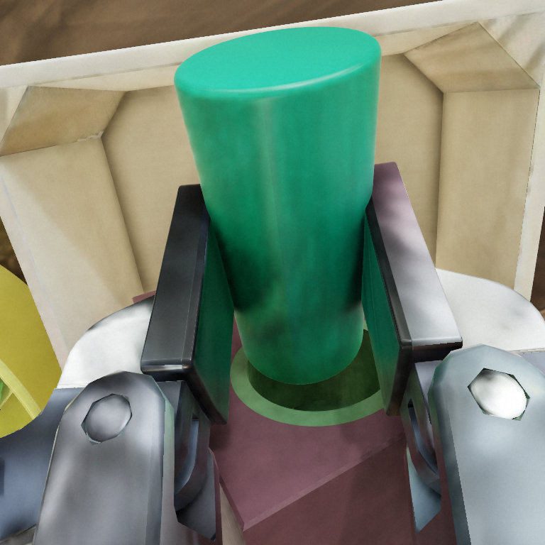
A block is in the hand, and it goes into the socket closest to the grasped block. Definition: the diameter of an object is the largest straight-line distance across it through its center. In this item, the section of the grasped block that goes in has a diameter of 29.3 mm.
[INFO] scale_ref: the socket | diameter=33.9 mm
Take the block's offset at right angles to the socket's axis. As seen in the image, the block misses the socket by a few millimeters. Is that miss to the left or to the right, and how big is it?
To the left, 3 mm
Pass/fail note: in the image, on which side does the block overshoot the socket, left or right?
Left
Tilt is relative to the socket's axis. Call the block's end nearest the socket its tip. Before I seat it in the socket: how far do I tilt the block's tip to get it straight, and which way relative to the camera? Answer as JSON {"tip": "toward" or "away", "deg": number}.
{"tip": "toward", "deg": 19}
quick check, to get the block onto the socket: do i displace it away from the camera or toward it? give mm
toward the camera, 4 mm
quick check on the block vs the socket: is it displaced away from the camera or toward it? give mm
away from the camera, 4 mm
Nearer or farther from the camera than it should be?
farther
